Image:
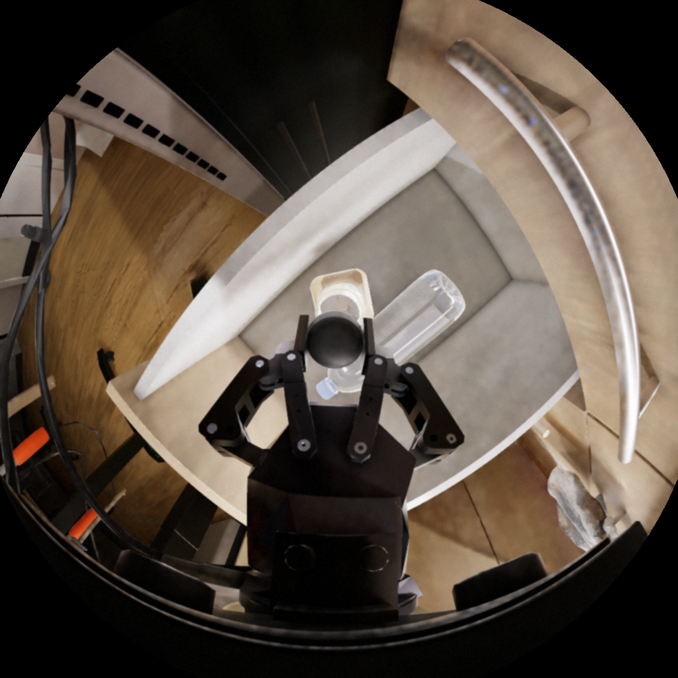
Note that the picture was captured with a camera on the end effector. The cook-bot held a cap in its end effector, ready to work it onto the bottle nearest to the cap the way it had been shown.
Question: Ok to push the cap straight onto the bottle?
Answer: Not yet. Tilt the cap's rear end 3° to the left and 6° toward the top of the picture, pivoting on its leading end. Move the cap 3 mm to the right and 15 mm toward the top of the picture. Then guide it straight on.
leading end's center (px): (334, 336)
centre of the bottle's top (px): (338, 315)
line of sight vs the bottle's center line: 11°
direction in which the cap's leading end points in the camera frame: [-0.01, -0.37, 0.93]

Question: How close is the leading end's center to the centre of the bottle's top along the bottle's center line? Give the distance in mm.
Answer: Hard to tell from nearly end-on: about 0 to 9 mm. A look from the side would settle it.
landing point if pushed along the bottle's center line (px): (335, 335)
